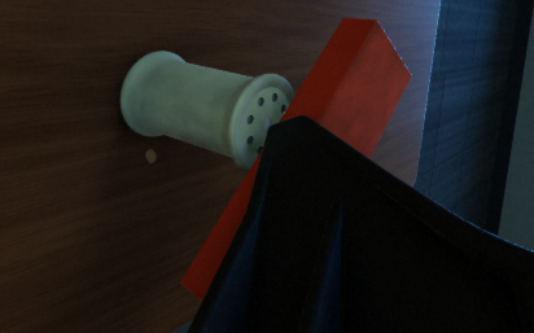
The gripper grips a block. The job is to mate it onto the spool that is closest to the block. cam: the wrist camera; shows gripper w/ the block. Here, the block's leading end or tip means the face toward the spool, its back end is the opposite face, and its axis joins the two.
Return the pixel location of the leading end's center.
(296, 158)
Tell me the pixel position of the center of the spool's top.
(267, 123)
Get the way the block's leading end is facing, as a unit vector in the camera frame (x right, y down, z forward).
[-0.74, -0.13, 0.67]
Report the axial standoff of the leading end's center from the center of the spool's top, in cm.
0.70 cm
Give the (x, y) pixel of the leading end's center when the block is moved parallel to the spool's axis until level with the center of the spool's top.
(278, 152)
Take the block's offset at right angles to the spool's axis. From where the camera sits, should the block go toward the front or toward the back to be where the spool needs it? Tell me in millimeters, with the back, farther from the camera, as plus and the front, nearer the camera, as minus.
-9.0 mm
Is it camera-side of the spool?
No.
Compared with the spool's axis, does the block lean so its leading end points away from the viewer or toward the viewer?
away
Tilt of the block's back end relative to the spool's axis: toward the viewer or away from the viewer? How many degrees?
toward, 9°
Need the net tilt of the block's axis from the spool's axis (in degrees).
9°
